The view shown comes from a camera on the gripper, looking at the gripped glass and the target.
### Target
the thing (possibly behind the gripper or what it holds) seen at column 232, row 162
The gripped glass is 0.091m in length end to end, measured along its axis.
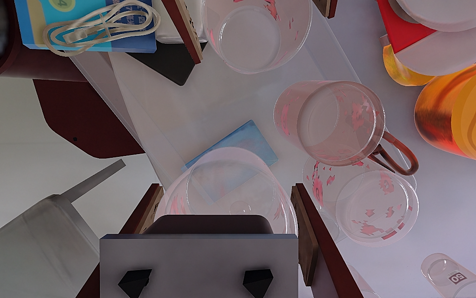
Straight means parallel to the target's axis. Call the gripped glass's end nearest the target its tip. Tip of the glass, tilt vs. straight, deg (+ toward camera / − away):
-11°

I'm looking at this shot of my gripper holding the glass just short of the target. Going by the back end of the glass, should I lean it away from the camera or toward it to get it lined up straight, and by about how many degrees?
Away from the camera, 11°
